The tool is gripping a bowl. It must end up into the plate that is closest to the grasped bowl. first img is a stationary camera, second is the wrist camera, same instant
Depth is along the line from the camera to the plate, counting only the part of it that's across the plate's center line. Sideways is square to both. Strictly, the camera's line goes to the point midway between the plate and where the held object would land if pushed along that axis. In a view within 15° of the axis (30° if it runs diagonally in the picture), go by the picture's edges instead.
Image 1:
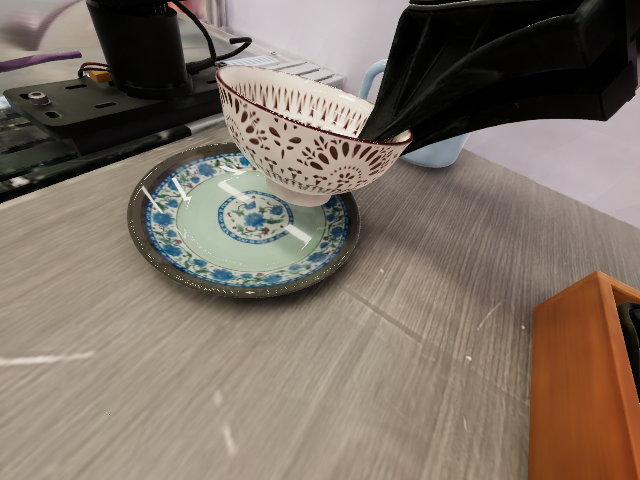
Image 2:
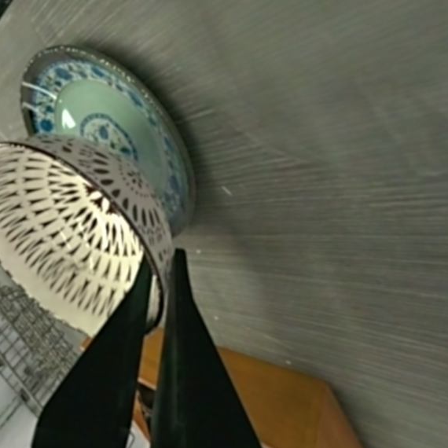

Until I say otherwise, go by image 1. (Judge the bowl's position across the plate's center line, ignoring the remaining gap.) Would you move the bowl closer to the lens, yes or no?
Yes
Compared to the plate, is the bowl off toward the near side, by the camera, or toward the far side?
Toward the far side, 7.7 mm.
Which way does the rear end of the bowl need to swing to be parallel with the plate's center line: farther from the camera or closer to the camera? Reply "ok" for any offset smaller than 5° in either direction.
closer
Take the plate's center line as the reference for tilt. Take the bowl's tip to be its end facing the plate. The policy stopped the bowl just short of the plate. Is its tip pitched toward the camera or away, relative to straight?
Its tip is pitched toward the camera.
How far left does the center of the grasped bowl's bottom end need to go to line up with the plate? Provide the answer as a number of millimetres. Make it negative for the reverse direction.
+28.9
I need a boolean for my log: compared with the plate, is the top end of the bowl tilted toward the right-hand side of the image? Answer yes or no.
yes
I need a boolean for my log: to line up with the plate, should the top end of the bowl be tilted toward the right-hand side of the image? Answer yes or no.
no
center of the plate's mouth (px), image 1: (256, 199)
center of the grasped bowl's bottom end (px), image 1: (298, 188)
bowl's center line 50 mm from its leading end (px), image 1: (316, 117)
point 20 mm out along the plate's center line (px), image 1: (256, 175)
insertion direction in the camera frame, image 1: [-0.19, 0.65, 0.73]
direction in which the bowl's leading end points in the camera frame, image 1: [-0.28, 0.74, 0.61]
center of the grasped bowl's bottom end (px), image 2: (119, 182)
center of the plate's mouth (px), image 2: (93, 156)
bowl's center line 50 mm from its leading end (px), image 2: (66, 237)
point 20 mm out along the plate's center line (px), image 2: (71, 173)
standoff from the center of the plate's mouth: 8.0 mm
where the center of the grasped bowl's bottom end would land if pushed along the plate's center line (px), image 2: (127, 175)
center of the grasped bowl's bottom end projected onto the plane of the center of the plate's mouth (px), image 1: (296, 196)
